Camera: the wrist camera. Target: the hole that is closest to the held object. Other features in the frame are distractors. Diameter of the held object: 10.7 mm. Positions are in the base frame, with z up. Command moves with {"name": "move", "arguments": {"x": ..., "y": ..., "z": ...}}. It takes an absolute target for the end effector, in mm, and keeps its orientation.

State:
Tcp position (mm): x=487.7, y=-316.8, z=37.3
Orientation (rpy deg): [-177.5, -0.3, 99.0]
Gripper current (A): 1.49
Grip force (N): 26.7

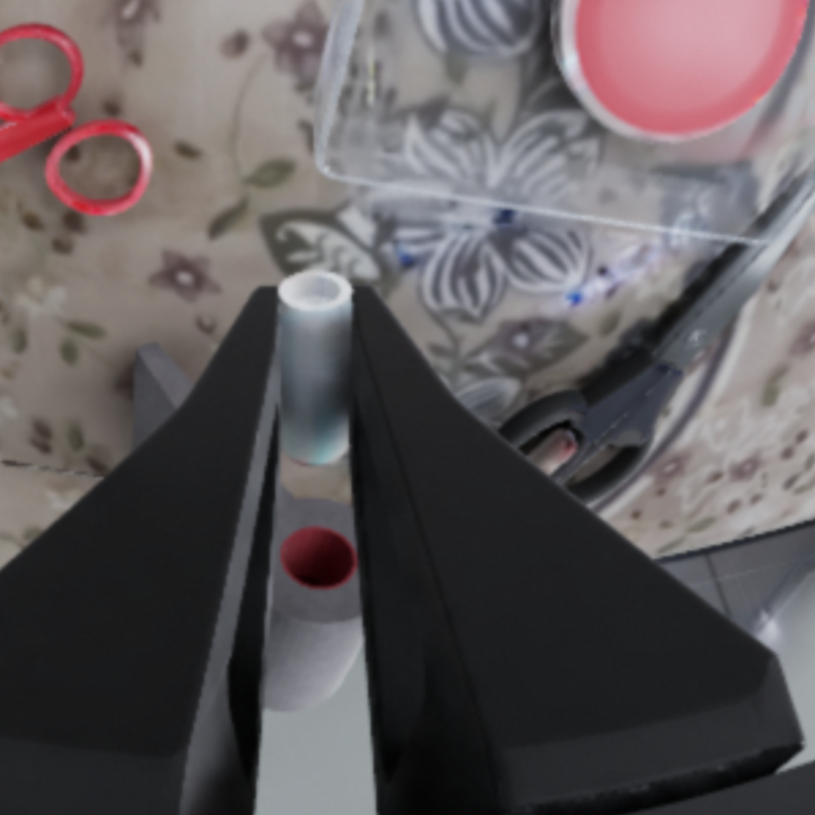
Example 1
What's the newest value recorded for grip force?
26.7 N
